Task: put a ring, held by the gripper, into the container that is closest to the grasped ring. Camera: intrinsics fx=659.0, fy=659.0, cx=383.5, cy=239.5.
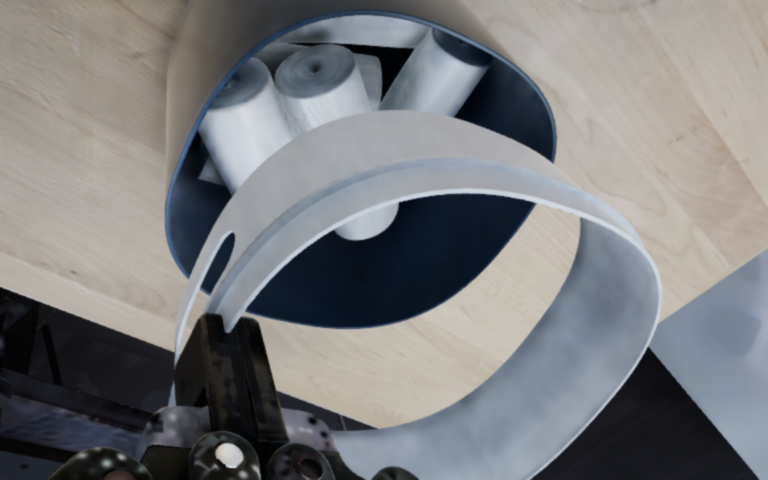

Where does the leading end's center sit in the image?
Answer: [389, 300]
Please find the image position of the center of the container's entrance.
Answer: [367, 200]
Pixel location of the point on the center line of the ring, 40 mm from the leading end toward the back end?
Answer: [433, 395]
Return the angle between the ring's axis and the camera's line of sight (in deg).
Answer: 46°
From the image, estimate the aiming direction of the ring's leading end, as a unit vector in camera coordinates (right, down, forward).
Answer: [-0.30, -0.59, 0.75]
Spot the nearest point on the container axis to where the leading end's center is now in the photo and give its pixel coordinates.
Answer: [397, 281]
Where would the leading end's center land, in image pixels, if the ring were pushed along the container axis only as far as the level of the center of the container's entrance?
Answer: [361, 217]
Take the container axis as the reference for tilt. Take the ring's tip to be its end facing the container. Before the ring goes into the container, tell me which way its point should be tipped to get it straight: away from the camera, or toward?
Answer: Toward
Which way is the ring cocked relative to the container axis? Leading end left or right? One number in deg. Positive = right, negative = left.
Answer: -4
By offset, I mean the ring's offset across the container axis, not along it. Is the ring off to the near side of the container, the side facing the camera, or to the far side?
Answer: far
